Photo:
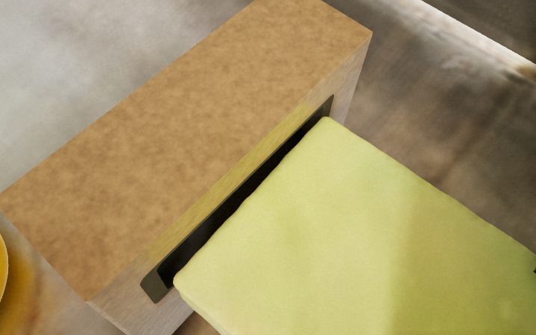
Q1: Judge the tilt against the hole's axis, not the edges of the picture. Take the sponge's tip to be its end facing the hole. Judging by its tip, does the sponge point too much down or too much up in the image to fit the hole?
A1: down
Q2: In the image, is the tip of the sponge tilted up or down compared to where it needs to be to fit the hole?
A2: down
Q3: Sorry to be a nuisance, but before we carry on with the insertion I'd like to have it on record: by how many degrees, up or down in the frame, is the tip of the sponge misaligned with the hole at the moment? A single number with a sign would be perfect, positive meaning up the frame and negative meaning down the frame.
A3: -2°
